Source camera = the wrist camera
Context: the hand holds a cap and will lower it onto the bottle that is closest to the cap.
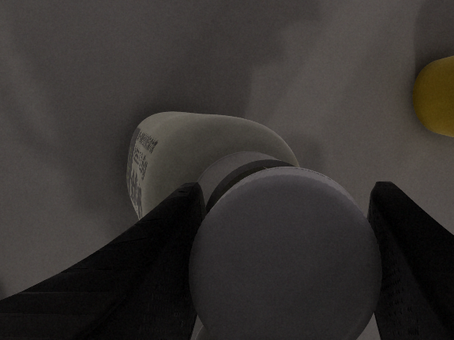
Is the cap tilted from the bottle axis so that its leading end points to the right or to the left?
right
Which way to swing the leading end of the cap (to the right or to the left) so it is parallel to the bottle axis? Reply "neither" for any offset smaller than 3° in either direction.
left
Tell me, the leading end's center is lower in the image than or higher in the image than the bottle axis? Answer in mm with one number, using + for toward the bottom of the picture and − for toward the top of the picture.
2.7
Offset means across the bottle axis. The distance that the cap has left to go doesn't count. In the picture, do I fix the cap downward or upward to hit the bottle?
Fix it upward in the picture.
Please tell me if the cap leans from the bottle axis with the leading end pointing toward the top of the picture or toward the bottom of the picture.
down
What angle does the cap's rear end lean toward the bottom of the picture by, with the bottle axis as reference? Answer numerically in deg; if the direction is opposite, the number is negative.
-3
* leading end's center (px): (287, 251)
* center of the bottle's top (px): (266, 223)
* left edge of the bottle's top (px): (201, 229)
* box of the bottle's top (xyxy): [202, 159, 324, 288]
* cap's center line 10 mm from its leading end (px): (286, 263)
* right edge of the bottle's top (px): (324, 218)
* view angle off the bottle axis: 23°
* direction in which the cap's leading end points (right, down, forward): [0.00, 0.03, 1.00]
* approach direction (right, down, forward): [-0.37, -0.02, 0.93]
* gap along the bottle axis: 16.8 mm
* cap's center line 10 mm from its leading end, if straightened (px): (303, 264)
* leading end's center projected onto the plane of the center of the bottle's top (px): (264, 234)
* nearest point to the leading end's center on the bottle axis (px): (289, 240)
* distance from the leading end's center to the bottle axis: 2.7 mm
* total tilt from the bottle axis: 22°
